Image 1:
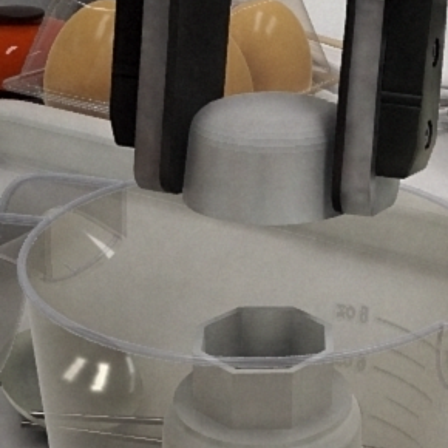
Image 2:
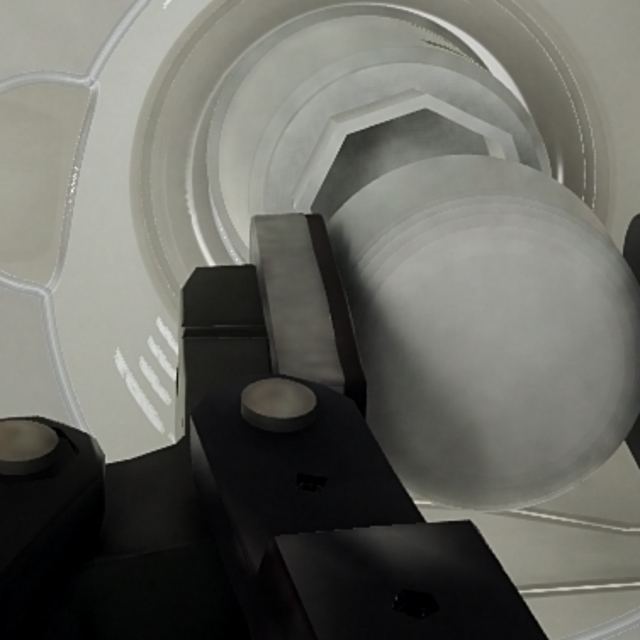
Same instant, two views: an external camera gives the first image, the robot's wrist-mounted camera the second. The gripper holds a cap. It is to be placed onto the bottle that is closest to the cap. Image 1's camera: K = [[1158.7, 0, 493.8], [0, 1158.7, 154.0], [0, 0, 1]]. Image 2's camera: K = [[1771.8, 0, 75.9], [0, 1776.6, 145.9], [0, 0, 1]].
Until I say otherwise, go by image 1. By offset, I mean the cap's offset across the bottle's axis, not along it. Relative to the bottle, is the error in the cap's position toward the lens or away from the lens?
Away from the lens
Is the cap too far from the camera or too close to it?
Too far from the camera, by 7.0 mm.
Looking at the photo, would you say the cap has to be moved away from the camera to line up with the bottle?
No
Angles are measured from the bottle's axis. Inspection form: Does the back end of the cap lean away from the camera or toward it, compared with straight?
The back end leans 3.1° away from the camera.
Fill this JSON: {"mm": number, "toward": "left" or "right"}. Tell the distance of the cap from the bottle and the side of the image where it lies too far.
{"mm": 1.4, "toward": "right"}
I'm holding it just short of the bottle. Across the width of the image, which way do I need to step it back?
To the left.
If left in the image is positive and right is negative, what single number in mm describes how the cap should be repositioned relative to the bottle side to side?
+1.4 mm
